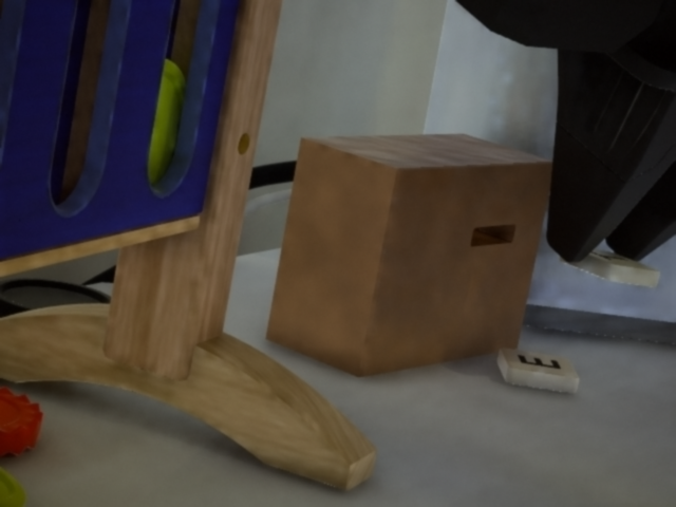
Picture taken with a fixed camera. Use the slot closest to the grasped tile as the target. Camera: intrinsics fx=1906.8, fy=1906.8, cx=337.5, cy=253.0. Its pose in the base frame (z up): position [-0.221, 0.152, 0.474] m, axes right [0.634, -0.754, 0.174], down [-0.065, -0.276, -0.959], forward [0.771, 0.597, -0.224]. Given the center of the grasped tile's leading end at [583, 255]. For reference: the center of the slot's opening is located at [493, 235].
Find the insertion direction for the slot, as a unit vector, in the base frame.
[0.00, 1.00, 0.00]

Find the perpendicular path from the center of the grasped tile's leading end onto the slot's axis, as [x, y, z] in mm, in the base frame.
[-5.6, 0.0, -1.1]

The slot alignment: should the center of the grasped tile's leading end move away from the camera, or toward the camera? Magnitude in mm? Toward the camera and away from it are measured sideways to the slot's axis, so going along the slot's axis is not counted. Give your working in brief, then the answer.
Leading end at [583, 255], slot at [493, 235]
Gap along the axis ≈ 24.8 mm
Pushed straight in, it lands at [506, 230]
Its miss has a component of 10.4 px away from the camera
Scale that way ≈ 2.0 px/mm
Offset = 10.4 / 2.0 = 5.2 mm
Answer: toward, 5.2 mm

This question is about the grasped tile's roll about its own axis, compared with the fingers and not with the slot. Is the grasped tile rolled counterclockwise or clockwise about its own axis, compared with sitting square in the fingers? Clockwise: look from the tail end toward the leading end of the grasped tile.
clockwise

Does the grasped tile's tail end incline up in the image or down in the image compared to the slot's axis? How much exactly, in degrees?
down, 2°

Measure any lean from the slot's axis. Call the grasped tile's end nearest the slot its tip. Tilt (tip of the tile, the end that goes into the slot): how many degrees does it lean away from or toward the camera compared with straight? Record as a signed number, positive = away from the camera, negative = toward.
12°

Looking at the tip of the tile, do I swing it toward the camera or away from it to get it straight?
Toward

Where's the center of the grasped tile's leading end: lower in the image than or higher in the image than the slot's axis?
higher

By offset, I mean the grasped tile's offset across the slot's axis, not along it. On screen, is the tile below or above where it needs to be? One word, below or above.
above

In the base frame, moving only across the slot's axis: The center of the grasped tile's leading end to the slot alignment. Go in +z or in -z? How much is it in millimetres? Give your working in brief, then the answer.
Move down in the image ≈ 2.4 mm, along [-0.23, 0.00, -0.97]
Move away from the camera ≈ -5.2 mm, along [0.97, 0.00, -0.23]
z: 2.4 × -0.97 + -5.2 × -0.23 = -1.1 mm
Answer: -z, 1.1 mm

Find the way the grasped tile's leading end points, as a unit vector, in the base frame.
[0.20, 0.98, -0.01]

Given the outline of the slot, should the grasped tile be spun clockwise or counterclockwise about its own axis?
counterclockwise

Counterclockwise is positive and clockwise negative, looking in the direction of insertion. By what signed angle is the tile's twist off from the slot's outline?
-6°

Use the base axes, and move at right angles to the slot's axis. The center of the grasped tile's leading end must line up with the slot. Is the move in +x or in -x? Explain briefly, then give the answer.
Move down in the image ≈ 2.4 mm, along [-0.23, 0.00, -0.97]
Move away from the camera ≈ -5.2 mm, along [0.97, 0.00, -0.23]
x: 2.4 × -0.23 + -5.2 × 0.97 = -5.6 mm
Answer: -x

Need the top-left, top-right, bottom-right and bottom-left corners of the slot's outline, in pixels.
[473, 227], [516, 223], [512, 242], [470, 246]

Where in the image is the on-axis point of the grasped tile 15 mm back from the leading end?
[624, 271]

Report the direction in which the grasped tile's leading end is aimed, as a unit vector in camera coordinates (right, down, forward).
[-0.61, -0.27, 0.74]

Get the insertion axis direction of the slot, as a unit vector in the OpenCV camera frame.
[-0.75, -0.28, 0.60]

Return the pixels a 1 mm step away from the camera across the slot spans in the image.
2.0
